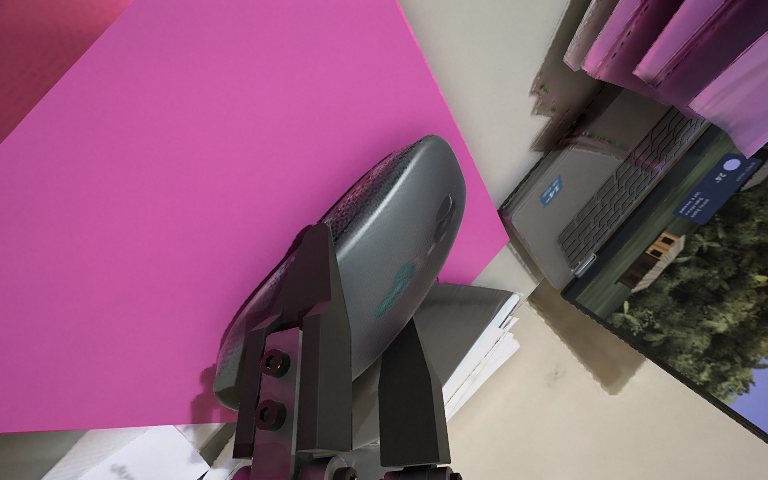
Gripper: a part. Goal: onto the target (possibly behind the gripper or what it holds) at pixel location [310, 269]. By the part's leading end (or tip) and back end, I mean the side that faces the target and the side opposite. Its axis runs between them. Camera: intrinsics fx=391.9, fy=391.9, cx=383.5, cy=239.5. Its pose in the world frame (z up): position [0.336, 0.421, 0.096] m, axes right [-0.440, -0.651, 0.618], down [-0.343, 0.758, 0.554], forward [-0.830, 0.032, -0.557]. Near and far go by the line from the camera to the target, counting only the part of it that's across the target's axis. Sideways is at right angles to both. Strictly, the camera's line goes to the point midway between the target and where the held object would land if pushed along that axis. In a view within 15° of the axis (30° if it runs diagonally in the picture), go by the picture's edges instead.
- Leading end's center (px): (347, 267)
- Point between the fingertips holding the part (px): (364, 262)
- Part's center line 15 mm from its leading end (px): (372, 289)
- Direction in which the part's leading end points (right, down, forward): [-0.62, -0.46, 0.63]
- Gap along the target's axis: 9 mm
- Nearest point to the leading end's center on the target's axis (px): (323, 283)
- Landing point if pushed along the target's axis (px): (333, 253)
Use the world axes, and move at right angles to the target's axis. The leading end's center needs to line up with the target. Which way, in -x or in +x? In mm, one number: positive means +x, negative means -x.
4
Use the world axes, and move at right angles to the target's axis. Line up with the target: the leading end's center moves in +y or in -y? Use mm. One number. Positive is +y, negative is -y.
9
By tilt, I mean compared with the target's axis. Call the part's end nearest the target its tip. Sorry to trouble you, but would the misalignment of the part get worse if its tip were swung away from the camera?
Yes
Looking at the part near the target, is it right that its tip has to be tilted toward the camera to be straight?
Yes
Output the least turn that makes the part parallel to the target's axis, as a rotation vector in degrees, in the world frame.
[-4, -5, 0]
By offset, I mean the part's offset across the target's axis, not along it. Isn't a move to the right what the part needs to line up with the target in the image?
No
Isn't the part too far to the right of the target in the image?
Yes
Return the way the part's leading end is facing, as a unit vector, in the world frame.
[-0.09, 0.08, -0.99]
